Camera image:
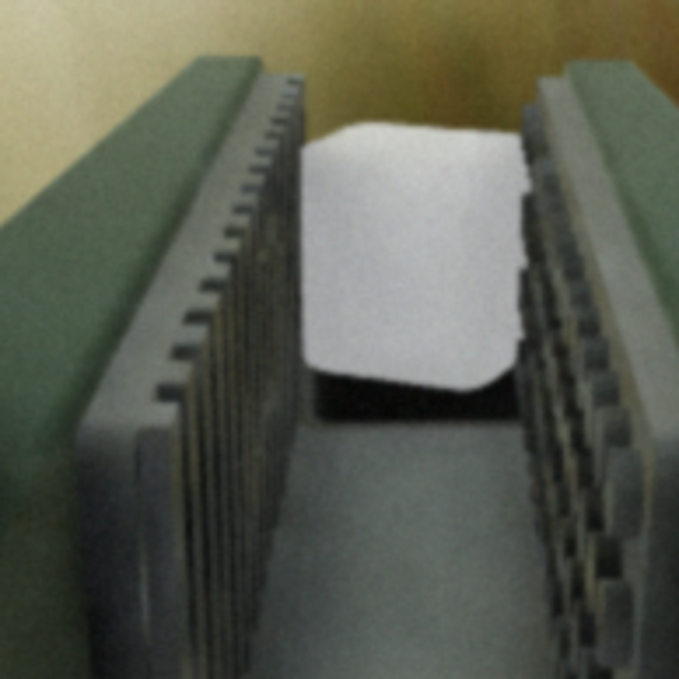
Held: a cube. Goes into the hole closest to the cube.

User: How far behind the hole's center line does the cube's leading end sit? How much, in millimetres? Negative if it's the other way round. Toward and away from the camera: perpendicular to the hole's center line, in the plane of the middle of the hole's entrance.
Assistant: -3
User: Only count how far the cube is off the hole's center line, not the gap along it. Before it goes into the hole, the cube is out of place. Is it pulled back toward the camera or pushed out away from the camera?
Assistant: Pulled back
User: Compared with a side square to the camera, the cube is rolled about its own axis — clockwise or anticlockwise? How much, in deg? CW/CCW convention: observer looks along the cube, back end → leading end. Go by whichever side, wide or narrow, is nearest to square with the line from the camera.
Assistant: 25° clockwise
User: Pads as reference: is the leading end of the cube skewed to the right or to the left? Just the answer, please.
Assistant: right
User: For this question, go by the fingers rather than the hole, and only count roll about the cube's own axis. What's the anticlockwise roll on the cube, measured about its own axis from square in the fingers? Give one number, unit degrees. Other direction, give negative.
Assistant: -24
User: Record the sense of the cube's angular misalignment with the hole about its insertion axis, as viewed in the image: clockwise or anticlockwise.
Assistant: clockwise
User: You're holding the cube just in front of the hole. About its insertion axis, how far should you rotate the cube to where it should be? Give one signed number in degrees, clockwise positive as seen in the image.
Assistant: -24°
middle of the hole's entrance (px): [428, 382]
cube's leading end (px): [419, 360]
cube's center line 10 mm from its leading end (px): [415, 227]
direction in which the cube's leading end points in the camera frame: [0.04, 0.91, 0.42]
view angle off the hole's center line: 68°
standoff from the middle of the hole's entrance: 3 mm
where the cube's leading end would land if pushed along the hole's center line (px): [419, 399]
